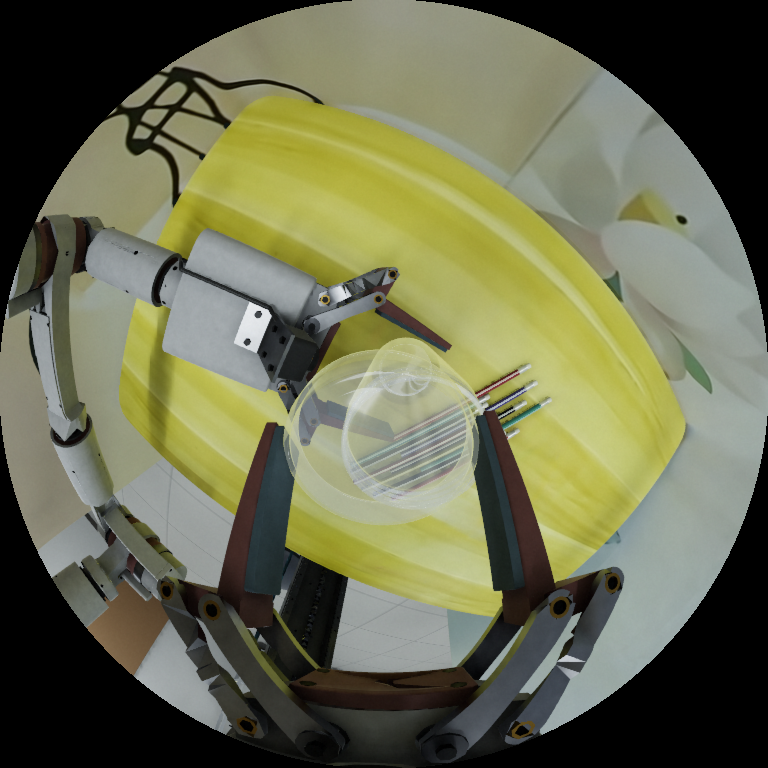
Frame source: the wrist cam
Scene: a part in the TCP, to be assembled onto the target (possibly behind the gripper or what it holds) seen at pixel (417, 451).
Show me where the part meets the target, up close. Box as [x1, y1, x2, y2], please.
[150, 180, 590, 620]
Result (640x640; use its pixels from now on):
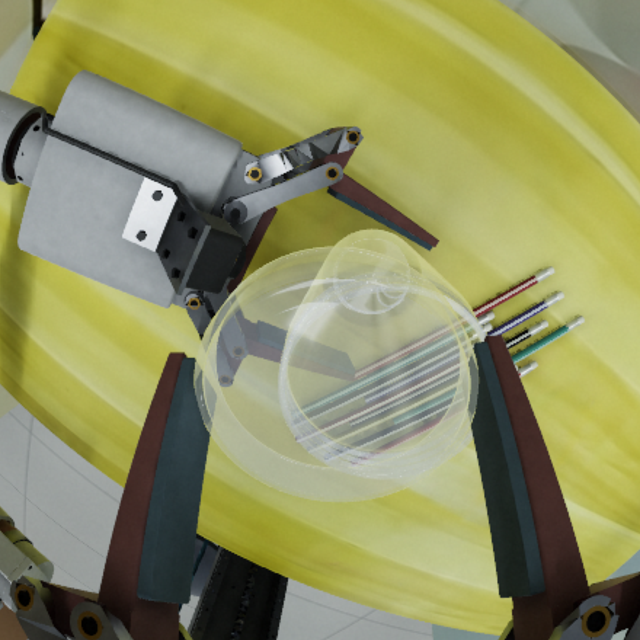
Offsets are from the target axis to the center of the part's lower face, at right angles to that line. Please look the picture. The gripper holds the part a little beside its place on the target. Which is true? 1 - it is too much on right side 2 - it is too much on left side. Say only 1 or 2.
2
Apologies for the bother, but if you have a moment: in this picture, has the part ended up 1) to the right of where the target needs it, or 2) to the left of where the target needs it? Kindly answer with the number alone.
2
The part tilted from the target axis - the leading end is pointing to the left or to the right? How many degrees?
left, 1°
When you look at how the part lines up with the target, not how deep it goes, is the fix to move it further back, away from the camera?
Yes
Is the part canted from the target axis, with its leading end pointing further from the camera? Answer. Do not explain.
no
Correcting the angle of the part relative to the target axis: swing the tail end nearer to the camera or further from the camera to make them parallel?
nearer
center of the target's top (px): [389, 395]
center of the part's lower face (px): [336, 377]
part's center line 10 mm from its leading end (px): [335, 397]
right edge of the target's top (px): [498, 389]
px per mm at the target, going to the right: 3.4
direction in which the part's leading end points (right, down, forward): [0.03, -0.32, 0.95]
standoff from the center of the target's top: 5 mm
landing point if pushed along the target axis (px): [338, 369]
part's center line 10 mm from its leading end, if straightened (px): [334, 394]
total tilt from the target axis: 5°
